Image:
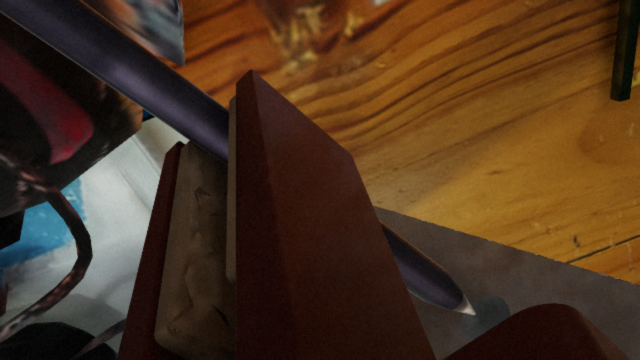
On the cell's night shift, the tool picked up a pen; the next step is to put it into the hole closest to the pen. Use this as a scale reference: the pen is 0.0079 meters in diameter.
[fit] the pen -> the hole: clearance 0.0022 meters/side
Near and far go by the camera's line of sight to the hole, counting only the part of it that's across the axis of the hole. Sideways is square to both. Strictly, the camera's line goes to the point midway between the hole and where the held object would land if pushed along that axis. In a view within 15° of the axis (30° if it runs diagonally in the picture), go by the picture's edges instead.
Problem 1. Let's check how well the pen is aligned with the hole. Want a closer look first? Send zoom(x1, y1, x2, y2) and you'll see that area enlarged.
zoom(400, 200, 560, 360)
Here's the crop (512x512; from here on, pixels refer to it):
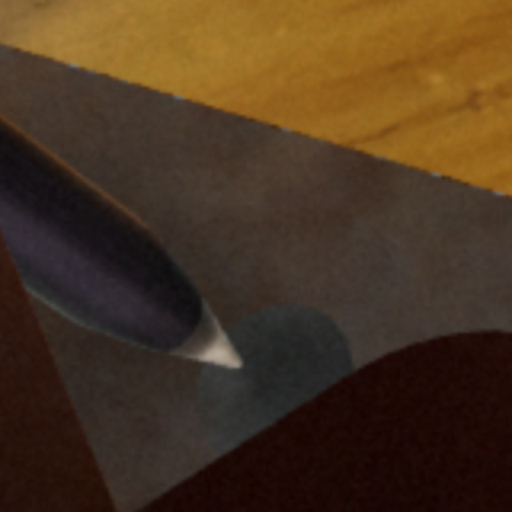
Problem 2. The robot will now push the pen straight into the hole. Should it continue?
No. Swing the pen's back end 2° up in the image and 4° away from the camera, pivoting on its leading end. Shift the pen 2 mm towards the camera. Then push it straight in.
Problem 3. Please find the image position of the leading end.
(236, 363)
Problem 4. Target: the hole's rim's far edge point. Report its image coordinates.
(218, 341)
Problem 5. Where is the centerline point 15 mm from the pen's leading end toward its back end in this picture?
(116, 277)
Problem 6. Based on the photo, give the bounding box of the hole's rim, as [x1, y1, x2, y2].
[197, 304, 352, 468]
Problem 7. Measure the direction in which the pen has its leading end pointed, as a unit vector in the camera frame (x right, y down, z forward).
[0.68, 0.50, 0.54]
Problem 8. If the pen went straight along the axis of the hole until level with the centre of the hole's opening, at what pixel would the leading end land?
(253, 376)
